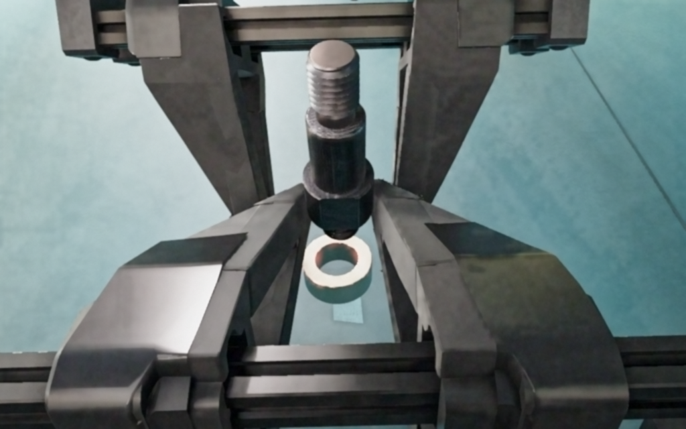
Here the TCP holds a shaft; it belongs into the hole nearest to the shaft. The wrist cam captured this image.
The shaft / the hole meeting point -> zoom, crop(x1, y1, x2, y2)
crop(220, 80, 510, 370)
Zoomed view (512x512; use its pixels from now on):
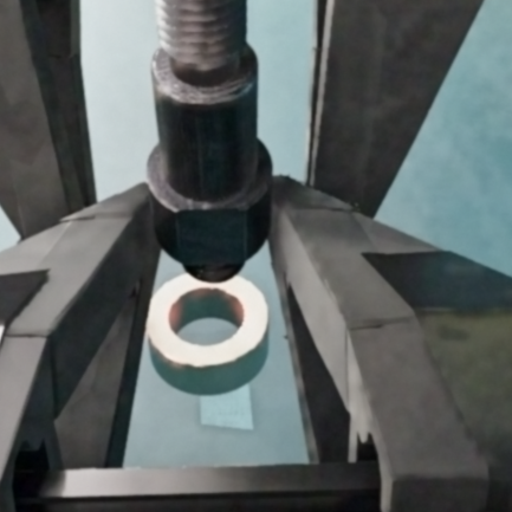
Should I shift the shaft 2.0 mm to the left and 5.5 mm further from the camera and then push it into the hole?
Not yet. Tilt the shaft's top 9 degrees further from the camera, pivoting on its lower end. Then make that move, and slide it straight in.
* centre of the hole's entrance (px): (206, 315)
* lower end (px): (212, 260)
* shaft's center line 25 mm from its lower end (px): (208, 171)
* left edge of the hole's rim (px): (168, 318)
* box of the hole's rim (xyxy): [168, 287, 244, 345]
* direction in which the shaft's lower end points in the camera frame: [0.02, 0.58, 0.81]
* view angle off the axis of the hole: 40 degrees
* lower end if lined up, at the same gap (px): (200, 240)
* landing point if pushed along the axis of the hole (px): (218, 336)
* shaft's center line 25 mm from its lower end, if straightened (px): (204, 154)
